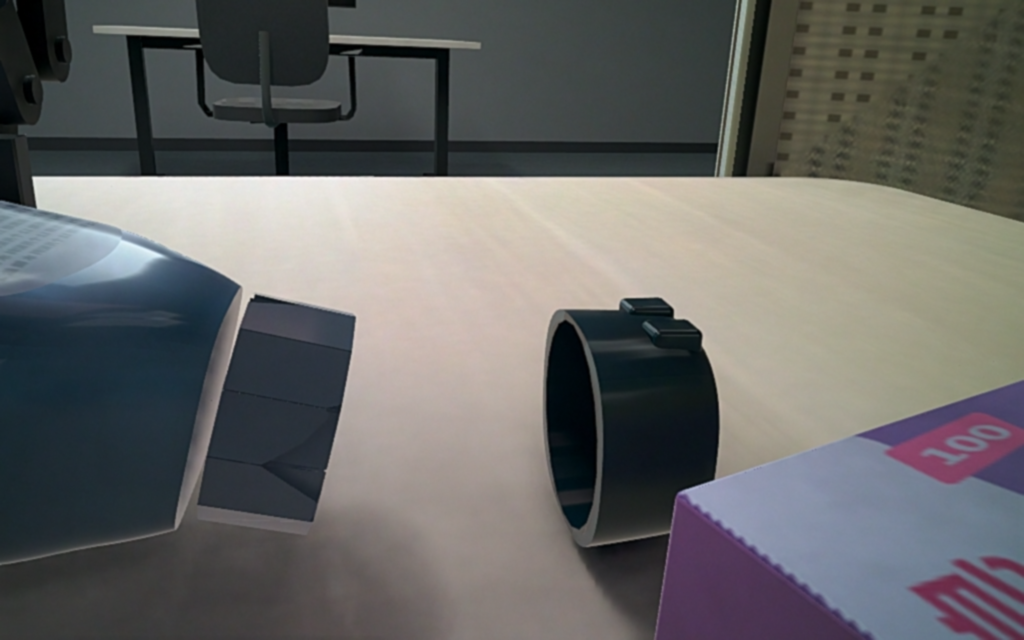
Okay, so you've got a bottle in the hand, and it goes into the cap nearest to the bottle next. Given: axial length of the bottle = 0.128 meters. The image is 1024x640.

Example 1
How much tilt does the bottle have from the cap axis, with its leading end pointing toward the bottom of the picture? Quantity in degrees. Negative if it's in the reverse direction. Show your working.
Leading end at (331, 420)
30 mm back along its center line: (130, 382)
If it were straight, that would be at (129, 431)
The difference has a component of 48.4 px toward the top of the picture
At about 6.68 px/mm, that's 48.4 / 6.68 = 7.2 mm
Its tail end leans asin(7.2 / 30) = 14° that way, so its leading end points toward the bottom of the picture
Answer: 14
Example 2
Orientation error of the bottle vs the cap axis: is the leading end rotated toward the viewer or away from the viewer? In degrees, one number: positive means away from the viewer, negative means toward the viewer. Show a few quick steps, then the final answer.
If it were straight, the bottle would be seen about 93° from end-on
It's seen about 86° from end-on
Its tail end leans 93 - 86 = 7° toward the viewer, so its leading end points away from the viewer
Answer: 7
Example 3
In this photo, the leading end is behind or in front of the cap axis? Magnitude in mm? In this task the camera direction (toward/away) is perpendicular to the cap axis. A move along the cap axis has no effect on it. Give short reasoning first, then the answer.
Leading end at (331, 420), cap at (568, 423)
Gap along the axis ≈ 38.7 mm
Pushed straight in, it lands at (568, 408)
Its miss has a component of 1.4 px toward the viewer
Scale that way ≈ 1.43 px/mm
Offset = 1.4 / 1.43 = 1.0 mm
Answer: in front, 1.0 mm
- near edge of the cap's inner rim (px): (596, 422)
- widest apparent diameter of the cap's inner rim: 210 px
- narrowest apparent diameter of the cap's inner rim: 50 px
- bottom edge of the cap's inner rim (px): (574, 529)
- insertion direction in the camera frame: [0.98, -0.03, 0.18]
